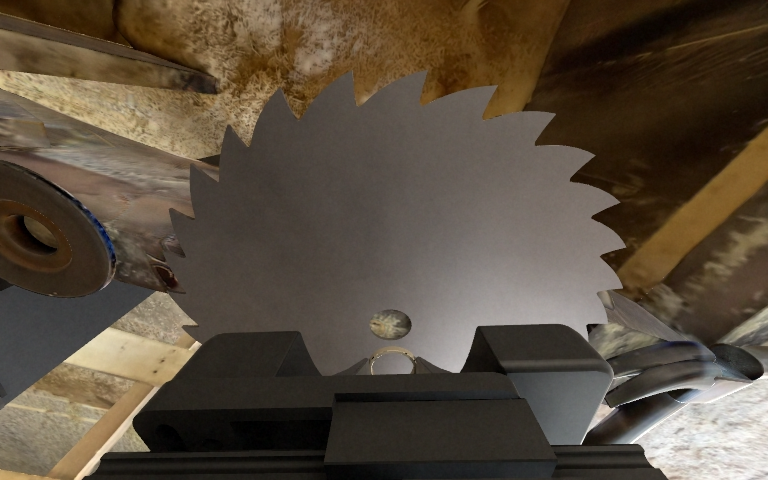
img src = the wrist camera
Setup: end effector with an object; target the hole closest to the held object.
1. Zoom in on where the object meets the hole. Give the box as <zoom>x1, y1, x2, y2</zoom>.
<zoom>300, 270, 440, 410</zoom>
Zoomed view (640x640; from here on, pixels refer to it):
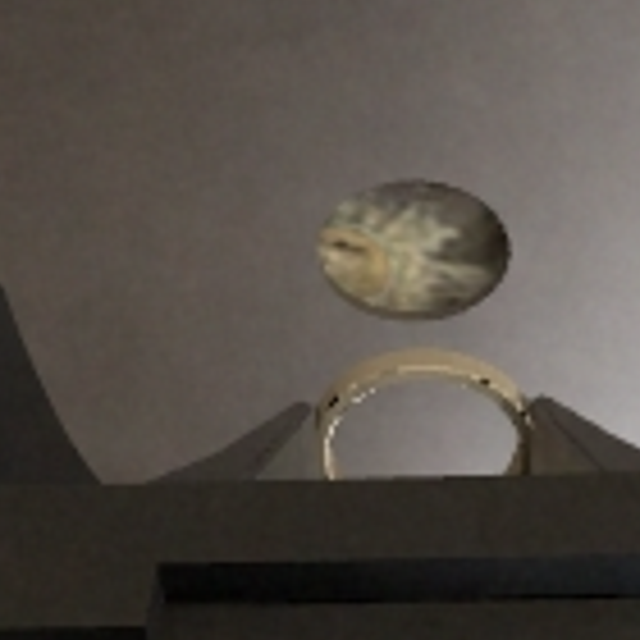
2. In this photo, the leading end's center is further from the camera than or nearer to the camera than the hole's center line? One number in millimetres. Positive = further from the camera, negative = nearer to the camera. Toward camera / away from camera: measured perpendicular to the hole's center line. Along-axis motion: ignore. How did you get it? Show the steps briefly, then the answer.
Leading end at (423, 435), hole at (413, 254)
Gap along the axis ≈ 29.4 mm
Pushed straight in, it lands at (419, 266)
Its miss has a component of 12.5 px further from the camera
Scale that way ≈ 4.61 px/mm
Offset = 12.5 / 4.61 = 2.7 mm
Answer: 2.7
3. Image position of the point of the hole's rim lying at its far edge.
(415, 322)
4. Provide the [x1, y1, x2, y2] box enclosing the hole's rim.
[317, 180, 510, 322]
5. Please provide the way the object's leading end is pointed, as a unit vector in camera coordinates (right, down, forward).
[0.01, -0.35, 0.94]
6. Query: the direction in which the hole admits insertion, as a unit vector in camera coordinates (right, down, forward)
[0.01, -0.45, 0.89]
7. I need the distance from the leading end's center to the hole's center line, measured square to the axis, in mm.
2.8 mm
